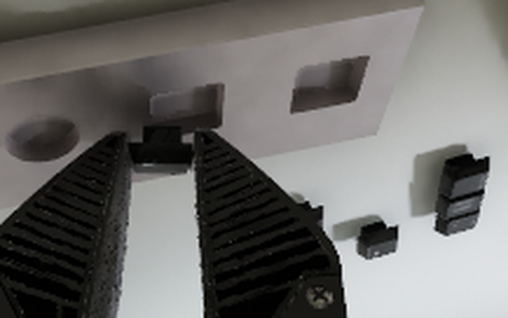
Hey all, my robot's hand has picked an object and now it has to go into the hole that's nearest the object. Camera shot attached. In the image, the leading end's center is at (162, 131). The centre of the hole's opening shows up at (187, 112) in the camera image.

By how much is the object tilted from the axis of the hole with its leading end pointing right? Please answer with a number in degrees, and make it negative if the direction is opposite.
16.0
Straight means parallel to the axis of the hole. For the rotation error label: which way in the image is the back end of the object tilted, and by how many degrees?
Left, 16.0°
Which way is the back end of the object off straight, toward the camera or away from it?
Away from the camera, by 19.7°.
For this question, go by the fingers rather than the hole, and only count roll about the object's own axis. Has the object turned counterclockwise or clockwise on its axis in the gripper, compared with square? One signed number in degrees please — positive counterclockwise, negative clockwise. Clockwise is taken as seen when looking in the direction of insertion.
-6.2
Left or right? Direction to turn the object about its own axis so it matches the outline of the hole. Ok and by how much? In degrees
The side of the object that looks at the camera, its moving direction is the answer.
0.3° left
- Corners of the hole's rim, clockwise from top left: (149, 96), (224, 81), (222, 127), (152, 141)
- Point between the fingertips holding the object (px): (162, 138)
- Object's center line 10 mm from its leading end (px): (161, 168)
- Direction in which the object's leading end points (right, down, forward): [0.02, -0.95, 0.30]
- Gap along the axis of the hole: 4.3 mm
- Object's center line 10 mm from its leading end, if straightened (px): (170, 161)
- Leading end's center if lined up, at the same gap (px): (191, 125)
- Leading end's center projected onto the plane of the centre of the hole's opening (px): (158, 118)
